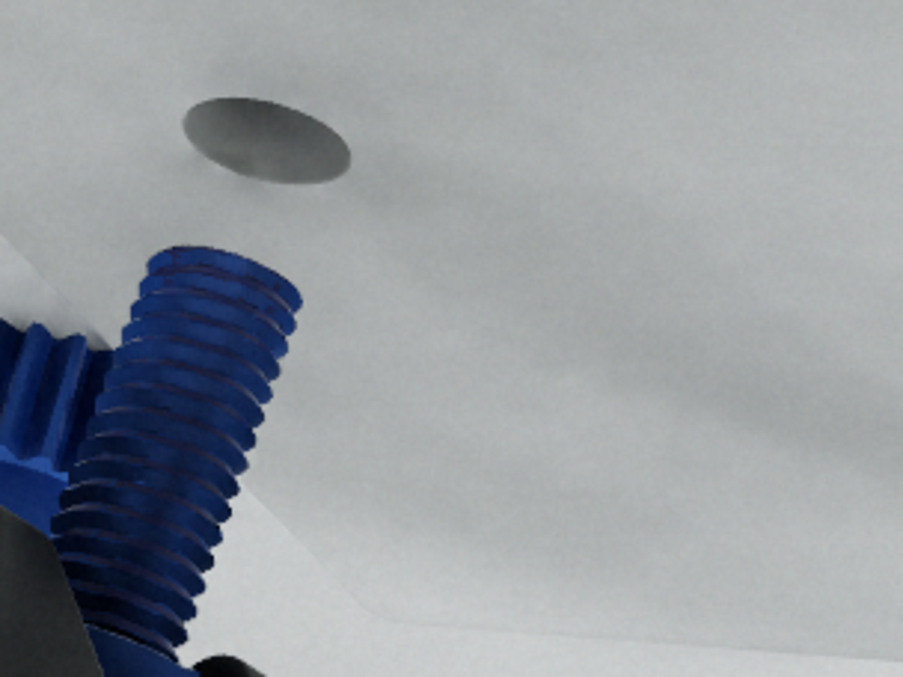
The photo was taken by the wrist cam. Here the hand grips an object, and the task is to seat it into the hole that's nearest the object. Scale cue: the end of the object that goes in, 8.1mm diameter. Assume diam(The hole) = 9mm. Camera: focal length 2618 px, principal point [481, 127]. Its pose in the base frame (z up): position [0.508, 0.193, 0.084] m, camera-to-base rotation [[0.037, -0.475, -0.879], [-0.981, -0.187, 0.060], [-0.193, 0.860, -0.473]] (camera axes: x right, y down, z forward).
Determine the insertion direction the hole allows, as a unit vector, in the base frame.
[0.00, 0.00, -1.00]
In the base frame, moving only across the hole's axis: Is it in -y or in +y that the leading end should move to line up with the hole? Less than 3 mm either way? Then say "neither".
neither
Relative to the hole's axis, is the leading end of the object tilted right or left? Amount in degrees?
Right, 4.5 degrees
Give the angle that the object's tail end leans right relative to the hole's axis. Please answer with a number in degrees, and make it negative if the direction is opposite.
-4.5
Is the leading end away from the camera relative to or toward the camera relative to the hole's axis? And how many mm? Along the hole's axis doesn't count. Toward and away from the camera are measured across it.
Toward, 2.9 mm
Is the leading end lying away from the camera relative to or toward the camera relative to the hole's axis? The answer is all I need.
Toward
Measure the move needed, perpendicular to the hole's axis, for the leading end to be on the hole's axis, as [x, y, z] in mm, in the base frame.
[-2.9, 0.3, 0.0]
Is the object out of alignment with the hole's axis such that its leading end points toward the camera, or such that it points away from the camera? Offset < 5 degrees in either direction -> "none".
none
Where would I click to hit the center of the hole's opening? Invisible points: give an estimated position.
[266, 144]
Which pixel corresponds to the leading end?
[226, 281]
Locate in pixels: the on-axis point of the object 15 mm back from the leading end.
[127, 556]
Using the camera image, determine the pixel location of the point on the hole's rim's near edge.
[276, 106]
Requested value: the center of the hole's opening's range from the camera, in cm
14.0 cm
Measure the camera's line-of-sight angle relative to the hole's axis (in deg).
63.2 degrees
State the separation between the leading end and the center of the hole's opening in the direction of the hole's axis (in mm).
9.6 mm
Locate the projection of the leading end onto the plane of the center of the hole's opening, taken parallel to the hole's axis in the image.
[270, 119]
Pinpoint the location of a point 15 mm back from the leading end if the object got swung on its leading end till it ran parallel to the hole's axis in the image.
[151, 560]
